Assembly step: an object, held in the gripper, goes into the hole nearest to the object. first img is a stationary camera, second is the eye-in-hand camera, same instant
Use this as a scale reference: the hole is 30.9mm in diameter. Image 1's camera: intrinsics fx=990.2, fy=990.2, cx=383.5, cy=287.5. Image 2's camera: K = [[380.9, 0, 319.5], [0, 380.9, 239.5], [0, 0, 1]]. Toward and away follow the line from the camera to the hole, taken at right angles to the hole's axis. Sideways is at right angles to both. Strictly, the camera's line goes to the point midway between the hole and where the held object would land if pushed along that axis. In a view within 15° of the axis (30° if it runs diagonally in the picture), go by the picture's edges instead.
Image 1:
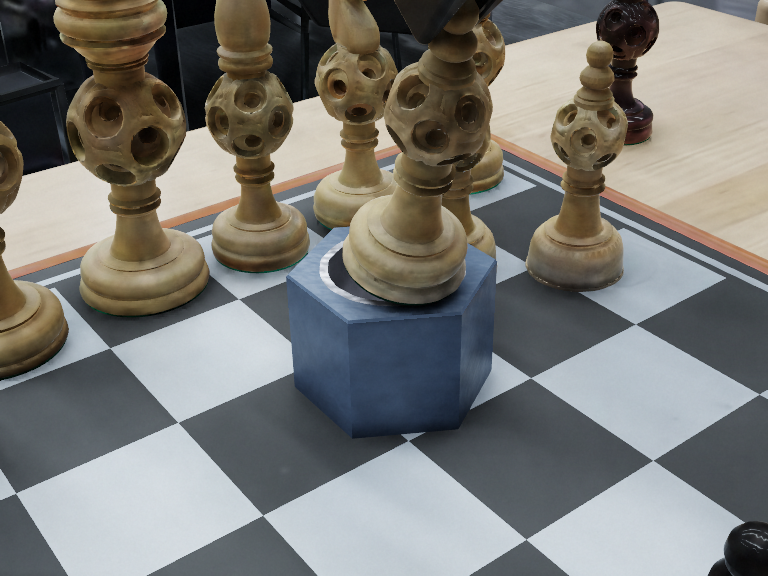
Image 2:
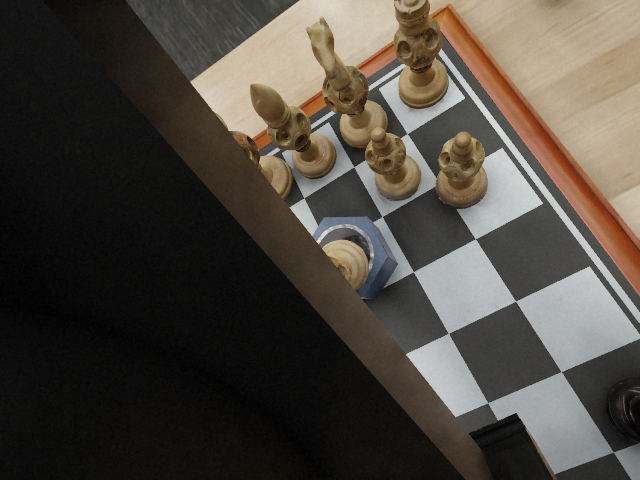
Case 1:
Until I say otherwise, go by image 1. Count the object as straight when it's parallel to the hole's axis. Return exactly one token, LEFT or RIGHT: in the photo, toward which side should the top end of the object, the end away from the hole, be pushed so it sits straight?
LEFT
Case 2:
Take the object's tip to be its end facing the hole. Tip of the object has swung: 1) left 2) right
1
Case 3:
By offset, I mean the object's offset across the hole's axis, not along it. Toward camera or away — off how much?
6 mm toward the camera.
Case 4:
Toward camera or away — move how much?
6 mm away from the camera.
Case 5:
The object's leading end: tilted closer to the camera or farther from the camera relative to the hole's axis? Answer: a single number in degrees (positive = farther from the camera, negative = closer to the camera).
+13
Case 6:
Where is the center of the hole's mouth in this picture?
[392, 266]
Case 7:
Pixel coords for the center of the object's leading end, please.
[403, 261]
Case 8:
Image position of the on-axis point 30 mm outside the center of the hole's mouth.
[391, 149]
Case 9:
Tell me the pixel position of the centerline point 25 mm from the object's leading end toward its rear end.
[421, 176]
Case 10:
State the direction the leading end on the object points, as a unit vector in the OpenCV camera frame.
[-0.14, 0.70, 0.70]
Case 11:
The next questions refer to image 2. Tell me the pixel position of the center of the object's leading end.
[342, 266]
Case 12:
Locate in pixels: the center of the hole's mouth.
[342, 255]
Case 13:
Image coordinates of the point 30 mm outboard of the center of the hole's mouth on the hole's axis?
[324, 246]
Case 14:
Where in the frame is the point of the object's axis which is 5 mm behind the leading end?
[340, 268]
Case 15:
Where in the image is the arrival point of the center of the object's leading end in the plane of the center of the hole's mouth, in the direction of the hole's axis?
[345, 267]
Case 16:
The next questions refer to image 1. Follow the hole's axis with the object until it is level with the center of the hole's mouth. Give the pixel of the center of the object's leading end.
[403, 280]
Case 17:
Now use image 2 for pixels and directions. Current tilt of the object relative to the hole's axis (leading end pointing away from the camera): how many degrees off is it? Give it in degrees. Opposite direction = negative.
+12
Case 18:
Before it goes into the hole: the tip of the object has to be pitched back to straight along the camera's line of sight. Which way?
Toward the lens
